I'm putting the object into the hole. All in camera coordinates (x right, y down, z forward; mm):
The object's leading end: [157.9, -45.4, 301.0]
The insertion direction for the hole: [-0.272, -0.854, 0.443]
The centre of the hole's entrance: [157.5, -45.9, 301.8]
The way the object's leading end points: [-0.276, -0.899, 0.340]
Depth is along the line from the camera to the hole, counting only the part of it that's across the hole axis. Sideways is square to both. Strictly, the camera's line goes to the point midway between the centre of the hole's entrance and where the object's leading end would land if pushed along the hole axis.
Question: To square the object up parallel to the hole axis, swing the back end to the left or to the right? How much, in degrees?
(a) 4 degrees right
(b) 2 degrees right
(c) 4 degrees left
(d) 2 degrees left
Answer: a
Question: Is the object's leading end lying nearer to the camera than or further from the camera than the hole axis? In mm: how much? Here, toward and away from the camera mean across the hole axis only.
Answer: 0 mm
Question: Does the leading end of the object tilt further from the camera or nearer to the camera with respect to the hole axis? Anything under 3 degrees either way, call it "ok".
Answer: nearer
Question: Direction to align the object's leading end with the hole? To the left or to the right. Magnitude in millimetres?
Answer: 0 mm
